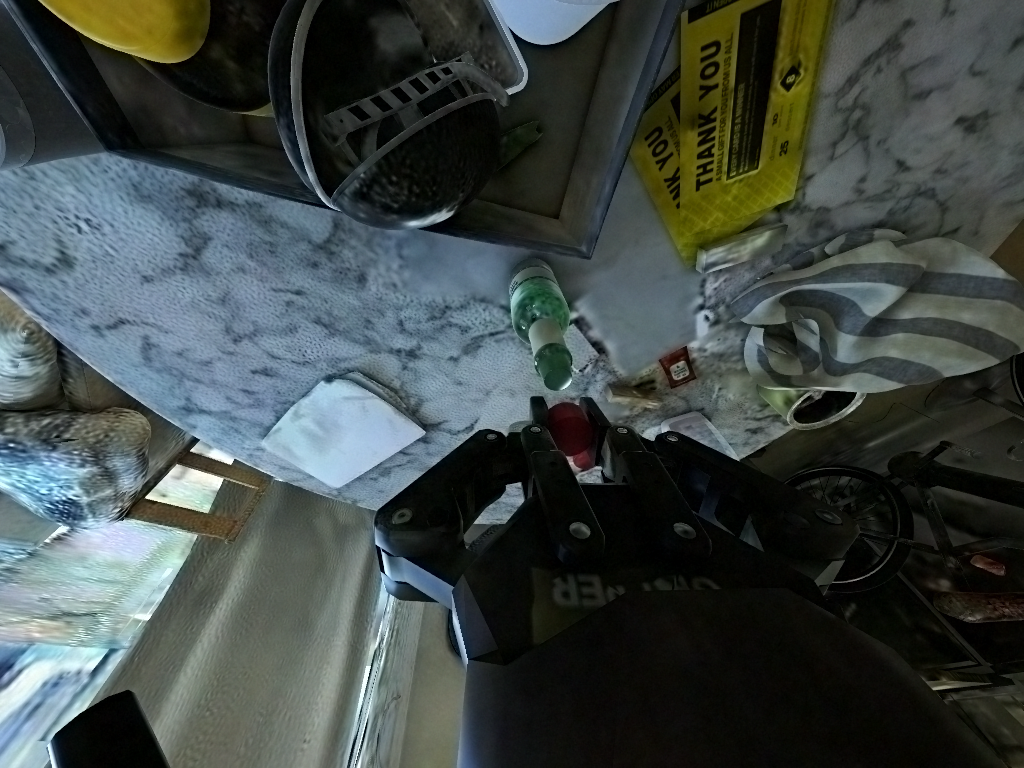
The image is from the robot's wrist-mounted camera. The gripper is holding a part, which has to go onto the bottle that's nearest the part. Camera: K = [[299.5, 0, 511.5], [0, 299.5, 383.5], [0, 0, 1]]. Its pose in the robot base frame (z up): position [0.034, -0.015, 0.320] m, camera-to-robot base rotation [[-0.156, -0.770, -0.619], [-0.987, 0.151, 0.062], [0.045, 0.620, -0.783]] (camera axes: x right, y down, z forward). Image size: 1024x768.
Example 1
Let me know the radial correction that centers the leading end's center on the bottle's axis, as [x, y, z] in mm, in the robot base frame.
[0.7, -2.3, 0.0]
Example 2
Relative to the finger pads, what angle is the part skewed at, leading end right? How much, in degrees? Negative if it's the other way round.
0
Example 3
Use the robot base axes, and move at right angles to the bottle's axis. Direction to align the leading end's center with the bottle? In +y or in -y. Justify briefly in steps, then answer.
Move right ≈ 2.4 mm, along [0.13, -0.99, 0.00]
Move away from the camera ≈ -0.3 mm, along [-0.99, -0.13, 0.00]
y: 2.4 × -0.99 + -0.3 × -0.13 = -2.3 mm
So: -y
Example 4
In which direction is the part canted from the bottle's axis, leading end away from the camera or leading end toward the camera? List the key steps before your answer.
If it were straight, the part would be seen about 47° from end-on
It's seen about 34° from end-on
Its back end leans 47 - 34 = 13° toward the camera, so its leading end points away from the camera
So: Away
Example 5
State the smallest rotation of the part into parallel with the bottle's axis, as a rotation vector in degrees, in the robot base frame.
[0, -13, 0]
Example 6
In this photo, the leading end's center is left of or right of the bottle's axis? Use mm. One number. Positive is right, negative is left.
-2.4
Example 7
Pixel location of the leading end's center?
[564, 421]
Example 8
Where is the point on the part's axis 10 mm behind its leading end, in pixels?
[567, 432]
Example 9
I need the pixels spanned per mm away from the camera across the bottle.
1.3
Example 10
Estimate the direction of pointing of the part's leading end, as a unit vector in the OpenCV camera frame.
[0.00, -0.43, 0.90]
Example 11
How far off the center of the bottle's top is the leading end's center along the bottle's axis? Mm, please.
34.4 mm
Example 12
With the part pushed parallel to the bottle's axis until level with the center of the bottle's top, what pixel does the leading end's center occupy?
[554, 381]
